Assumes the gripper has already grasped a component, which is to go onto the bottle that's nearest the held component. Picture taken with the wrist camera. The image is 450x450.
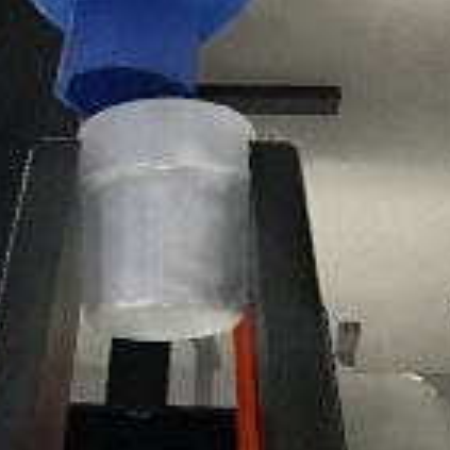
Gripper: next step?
Swing the component's back end 3° left, pivoting on its leading end. Move the component 6.4 mm left and 4.3 mm toward the camera. Then guide it straight on.
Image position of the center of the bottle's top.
(124, 96)
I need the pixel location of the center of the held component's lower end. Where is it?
(167, 136)
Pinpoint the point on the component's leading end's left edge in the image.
(77, 133)
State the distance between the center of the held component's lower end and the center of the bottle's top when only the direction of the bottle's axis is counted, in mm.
3.4
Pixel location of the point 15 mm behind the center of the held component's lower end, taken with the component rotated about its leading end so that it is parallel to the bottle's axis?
(159, 249)
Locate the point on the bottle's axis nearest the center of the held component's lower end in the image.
(121, 119)
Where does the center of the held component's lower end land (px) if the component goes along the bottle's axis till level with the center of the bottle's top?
(168, 113)
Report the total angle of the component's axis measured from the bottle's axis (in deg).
3
